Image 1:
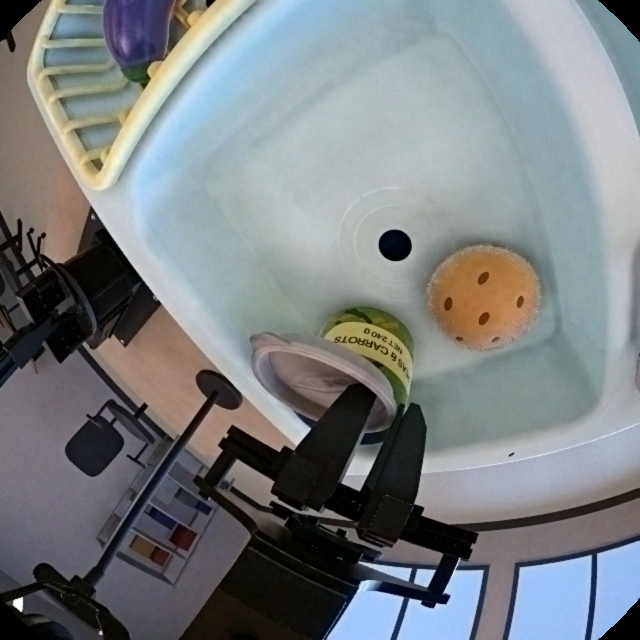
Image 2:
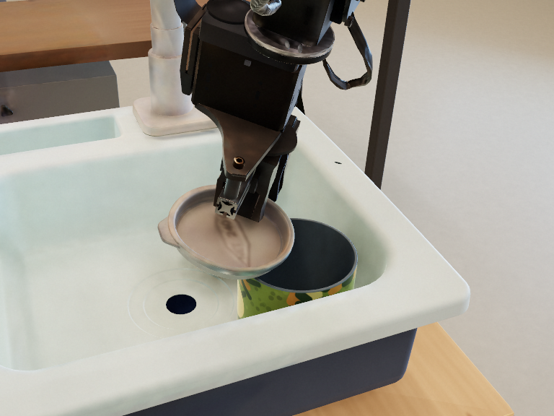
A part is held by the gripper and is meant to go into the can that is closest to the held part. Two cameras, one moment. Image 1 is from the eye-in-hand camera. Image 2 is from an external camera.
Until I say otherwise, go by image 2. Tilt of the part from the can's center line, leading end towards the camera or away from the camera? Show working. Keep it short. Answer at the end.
Leading end at [229, 237]
10 mm back along its center line: [232, 223]
If it were straight, that would be at [229, 222]
The difference has a component of 1.3 px towards the camera
At about 1.15 px/mm, that's 1.3 / 1.15 = 1.1 mm
Its rear end leans asin(1.1 / 10) = 6° that way, so its leading end points away from the camera
Answer: Away
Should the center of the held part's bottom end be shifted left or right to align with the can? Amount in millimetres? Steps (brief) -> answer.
Leading end at [229, 237], can at [297, 252]
Gap along the axis ≈ 7.3 mm
Pushed straight in, it lands at [229, 248]
Its miss has a component of 68.8 px left
Scale that way ≈ 1.9 px/mm
Offset = 68.8 / 1.9 = 36.2 mm
Answer: 36.2 mm right
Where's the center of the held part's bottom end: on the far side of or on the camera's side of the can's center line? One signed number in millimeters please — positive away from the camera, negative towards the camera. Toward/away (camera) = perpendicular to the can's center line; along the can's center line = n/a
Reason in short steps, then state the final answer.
Image 2: leading end at [229, 237], can at [297, 252]
Image 1: leading end at [327, 378], can at [343, 414]
Let g be the gap along the axis, d the offset away from image 2's camera, and s the offset to the right in image 2
s ≈ -36.2 mm
In image 2 it looks 4.6 mm out along the axis: 0.79 g + 0.61 d + 0.04 s = 4.6
In image 1 it looks -11.6 mm across the axis (right is positive): 0.94 d + 0.33 s = -11.6
Solving: g = 7.4 mm, d = 0.4 mm
Answer: 0.4
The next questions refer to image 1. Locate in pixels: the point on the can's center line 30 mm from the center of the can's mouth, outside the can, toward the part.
[325, 464]
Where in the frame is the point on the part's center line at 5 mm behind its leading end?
[323, 388]
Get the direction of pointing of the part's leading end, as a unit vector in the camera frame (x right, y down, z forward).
[0.38, -0.72, 0.58]
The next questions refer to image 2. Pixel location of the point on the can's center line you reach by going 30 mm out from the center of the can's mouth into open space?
[301, 205]
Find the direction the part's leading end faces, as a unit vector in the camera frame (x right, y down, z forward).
[-0.23, 0.74, 0.64]
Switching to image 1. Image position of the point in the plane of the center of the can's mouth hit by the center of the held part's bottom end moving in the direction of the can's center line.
[332, 366]
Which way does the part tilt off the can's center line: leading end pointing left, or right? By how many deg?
2 degrees right
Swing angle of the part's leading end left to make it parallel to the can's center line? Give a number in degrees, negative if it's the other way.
2
